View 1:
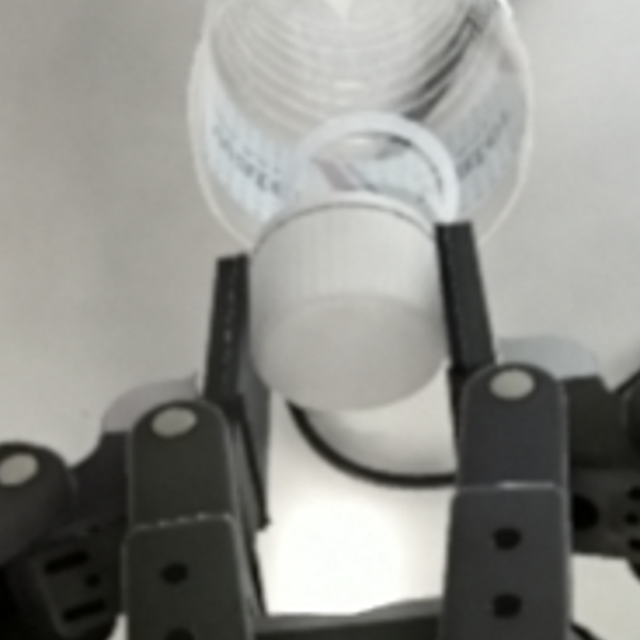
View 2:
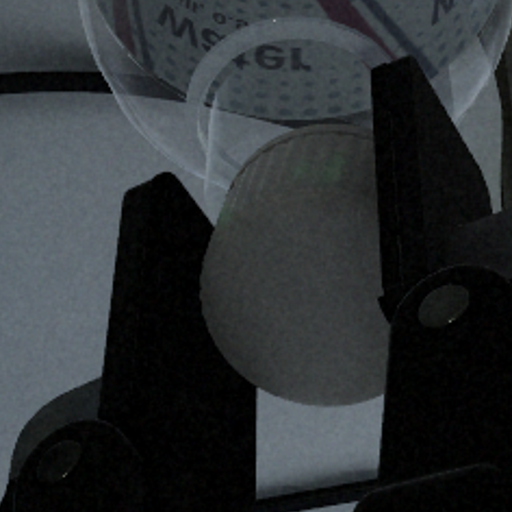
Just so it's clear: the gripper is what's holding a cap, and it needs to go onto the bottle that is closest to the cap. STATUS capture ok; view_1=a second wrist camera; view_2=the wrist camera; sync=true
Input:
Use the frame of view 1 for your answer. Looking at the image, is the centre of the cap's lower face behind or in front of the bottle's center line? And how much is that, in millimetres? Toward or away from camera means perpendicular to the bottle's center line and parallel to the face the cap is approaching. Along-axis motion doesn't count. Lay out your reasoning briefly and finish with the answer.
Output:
View 1: leading end at (345, 259), bottle at (374, 249)
View 2: leading end at (336, 232), bottle at (296, 199)
Let g be the gap along the axis, d the offset away from view 1's camera, and s the offset to the right in view 1
s ≈ -4.3 mm
In view 1 it looks 1.0 mm out along the axis: 0.49 g + 0.87 d + 0.02 s = 1.0
In view 2 it looks 3.9 mm out along the axis: 0.65 g - 0.69 d + 0.32 s = 3.9
Solving: g = 5.9 mm, d = -2.1 mm
=> In front, 2.1 mm

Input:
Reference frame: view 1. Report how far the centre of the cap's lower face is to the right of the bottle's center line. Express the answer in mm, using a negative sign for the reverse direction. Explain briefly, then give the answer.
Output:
Leading end at (345, 259), bottle at (374, 249)
Gap along the axis ≈ 5.9 mm
Pushed straight on, it lands at (344, 239)
Its miss has a component of 29.3 px to the left
Scale that way ≈ 6.74 px/mm
Offset = 29.3 / 6.74 = 4.3 mm
=> -4.3

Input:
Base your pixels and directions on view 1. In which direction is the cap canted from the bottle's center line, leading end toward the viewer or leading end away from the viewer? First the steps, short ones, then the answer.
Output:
Leading end at (345, 259)
10 mm back along its center line: (348, 312)
If it were straight, that would be at (347, 295)
The difference has a component of 18.6 px away from the viewer
At about 6.15 px/mm, that's 18.6 / 6.15 = 3.0 mm
Its rear end leans asin(3.0 / 10) = 17° that way, so its leading end points toward the viewer
=> Toward

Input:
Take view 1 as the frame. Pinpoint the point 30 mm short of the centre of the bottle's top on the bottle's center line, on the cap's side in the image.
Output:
(384, 362)

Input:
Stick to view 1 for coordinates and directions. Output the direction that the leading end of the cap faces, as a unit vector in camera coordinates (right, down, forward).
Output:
[-0.11, -0.76, 0.64]

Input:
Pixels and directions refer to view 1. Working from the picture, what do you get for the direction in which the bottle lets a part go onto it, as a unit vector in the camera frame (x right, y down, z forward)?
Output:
[-0.12, -0.53, 0.84]

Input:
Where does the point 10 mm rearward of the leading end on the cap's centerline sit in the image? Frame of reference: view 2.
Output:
(328, 270)

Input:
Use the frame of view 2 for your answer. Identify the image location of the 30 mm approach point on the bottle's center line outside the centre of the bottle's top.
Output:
(296, 382)

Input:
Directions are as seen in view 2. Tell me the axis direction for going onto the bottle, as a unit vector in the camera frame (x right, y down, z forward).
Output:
[-0.03, -0.65, 0.76]

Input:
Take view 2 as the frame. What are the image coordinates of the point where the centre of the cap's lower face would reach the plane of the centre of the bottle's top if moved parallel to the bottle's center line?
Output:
(335, 200)
